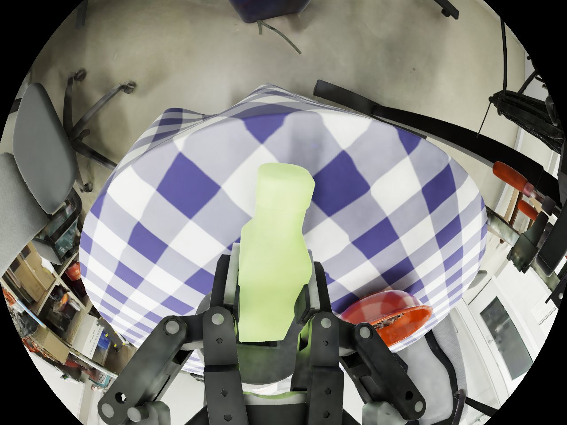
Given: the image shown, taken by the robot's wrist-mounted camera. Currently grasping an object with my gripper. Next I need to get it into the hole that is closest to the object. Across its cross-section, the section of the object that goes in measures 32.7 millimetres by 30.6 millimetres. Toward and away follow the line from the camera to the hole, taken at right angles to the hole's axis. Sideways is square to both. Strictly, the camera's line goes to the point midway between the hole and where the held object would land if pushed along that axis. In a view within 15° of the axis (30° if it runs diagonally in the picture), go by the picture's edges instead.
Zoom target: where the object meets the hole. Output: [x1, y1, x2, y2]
[200, 180, 420, 400]
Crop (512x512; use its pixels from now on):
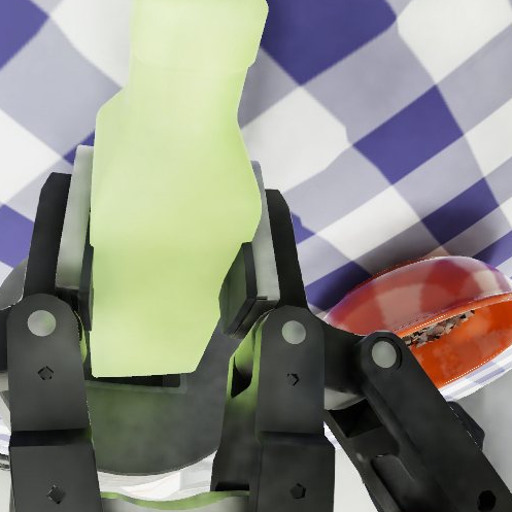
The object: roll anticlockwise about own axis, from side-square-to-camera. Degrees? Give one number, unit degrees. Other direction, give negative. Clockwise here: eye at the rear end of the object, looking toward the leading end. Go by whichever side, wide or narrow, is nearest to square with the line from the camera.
14
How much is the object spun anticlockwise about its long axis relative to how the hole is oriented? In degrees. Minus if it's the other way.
5
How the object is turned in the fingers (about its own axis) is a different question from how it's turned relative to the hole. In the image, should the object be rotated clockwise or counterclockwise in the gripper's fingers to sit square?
clockwise
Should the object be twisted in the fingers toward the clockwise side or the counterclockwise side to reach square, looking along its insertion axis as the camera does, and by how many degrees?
the clockwise side, 6 degrees
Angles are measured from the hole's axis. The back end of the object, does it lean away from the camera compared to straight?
No
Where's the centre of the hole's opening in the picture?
(129,341)
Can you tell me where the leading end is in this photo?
(139,336)
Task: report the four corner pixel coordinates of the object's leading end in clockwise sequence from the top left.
(90,299), (179,298), (192,374), (93,378)
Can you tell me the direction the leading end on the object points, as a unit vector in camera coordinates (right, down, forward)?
[-0.16, 0.84, 0.52]
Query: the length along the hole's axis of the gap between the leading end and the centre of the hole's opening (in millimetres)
6
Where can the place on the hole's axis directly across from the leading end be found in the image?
(132,334)
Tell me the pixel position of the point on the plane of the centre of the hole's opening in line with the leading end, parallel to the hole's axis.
(135,343)
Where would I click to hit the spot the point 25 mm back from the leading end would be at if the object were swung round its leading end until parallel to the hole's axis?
(159,302)
